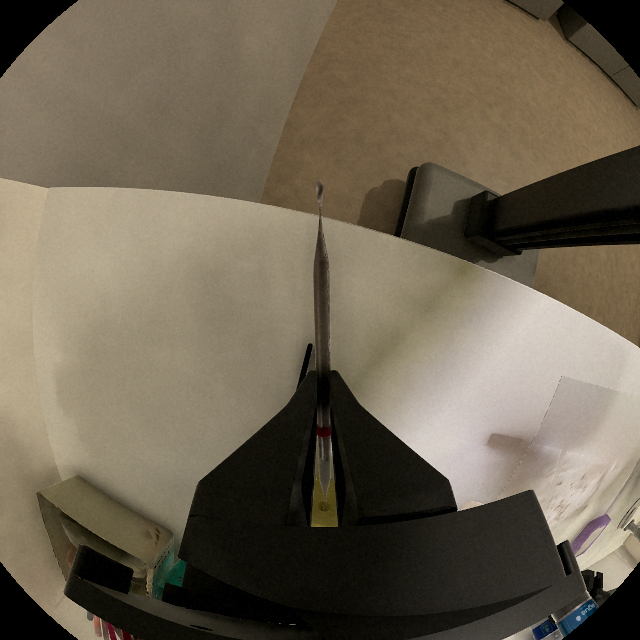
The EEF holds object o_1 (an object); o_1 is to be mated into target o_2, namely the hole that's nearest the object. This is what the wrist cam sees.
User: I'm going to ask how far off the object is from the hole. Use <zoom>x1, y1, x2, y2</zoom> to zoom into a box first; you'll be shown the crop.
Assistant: <zoom>270, 450, 370, 550</zoom>
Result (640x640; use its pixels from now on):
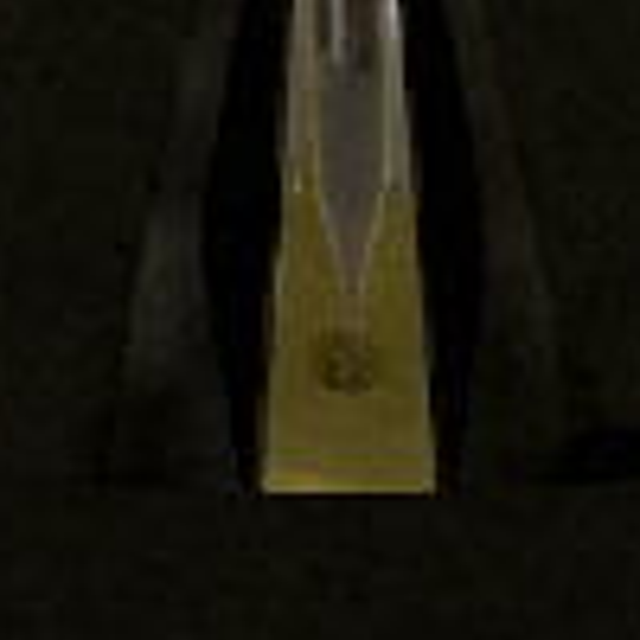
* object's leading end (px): (354, 386)
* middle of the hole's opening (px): (345, 361)
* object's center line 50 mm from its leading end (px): (348, 53)
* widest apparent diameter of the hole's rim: 89 px
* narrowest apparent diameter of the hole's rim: 60 px
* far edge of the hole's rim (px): (357, 333)
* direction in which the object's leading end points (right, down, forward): [0.02, 0.96, 0.29]
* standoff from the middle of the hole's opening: 3.0 mm
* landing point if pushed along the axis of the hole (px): (346, 404)
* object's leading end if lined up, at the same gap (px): (353, 343)
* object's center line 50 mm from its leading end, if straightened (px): (502, 14)
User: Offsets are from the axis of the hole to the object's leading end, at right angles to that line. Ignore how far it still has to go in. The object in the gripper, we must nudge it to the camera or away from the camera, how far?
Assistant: Away from the camera, 5.9 mm.
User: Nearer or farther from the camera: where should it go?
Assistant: farther
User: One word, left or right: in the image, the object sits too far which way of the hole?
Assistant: right
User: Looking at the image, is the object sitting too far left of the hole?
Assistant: No
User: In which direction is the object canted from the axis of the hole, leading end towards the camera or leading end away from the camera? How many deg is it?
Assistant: away, 11°
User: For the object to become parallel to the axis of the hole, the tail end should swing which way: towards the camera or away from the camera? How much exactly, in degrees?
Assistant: away, 11°
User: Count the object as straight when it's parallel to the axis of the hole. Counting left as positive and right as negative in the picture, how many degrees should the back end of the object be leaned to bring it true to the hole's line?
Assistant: -12°
